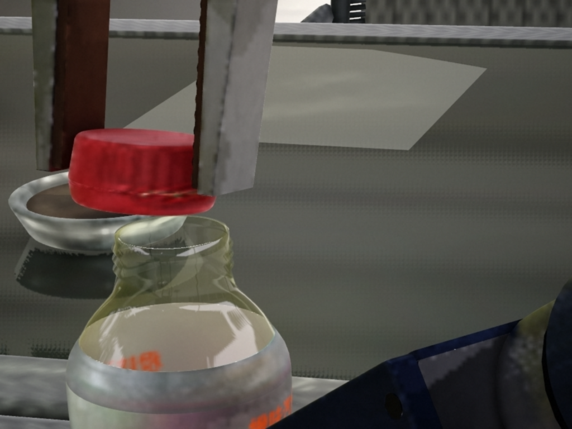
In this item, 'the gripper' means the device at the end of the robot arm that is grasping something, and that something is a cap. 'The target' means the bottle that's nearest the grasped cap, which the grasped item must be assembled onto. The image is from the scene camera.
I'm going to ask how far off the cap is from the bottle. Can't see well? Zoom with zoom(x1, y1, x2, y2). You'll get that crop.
zoom(0, 100, 270, 370)
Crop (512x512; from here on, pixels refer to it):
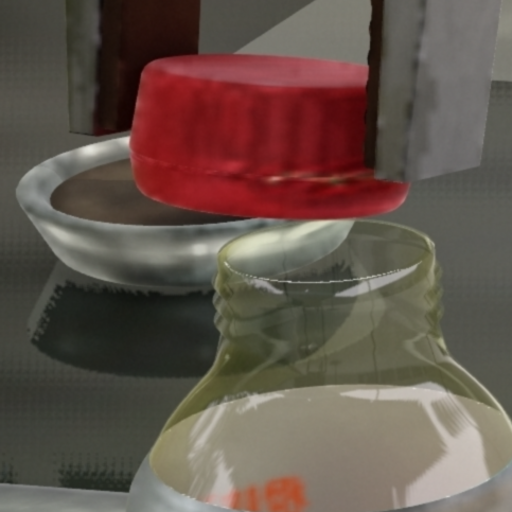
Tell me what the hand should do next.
Swing the cap's upper end 6° left and 8° to the near side, pivoting on its lower end. Move the cap 7 mm right and 8 mm to the near side. Then guide it straight on.
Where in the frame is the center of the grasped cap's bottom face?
x=270, y=198
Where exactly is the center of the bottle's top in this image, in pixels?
x=326, y=250
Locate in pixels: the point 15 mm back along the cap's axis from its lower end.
x=276, y=90
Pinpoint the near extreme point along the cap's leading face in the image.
x=272, y=220
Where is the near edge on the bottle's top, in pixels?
x=328, y=283
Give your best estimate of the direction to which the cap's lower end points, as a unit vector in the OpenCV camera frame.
[-0.07, 0.99, 0.16]
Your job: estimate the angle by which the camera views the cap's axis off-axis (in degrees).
81°
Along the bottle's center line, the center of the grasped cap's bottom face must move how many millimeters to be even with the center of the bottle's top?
5 mm
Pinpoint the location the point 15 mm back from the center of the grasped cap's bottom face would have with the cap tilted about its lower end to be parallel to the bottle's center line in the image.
x=264, y=93
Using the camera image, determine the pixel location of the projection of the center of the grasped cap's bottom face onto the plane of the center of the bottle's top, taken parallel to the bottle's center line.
x=272, y=234
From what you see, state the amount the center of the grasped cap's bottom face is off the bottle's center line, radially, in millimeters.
11 mm
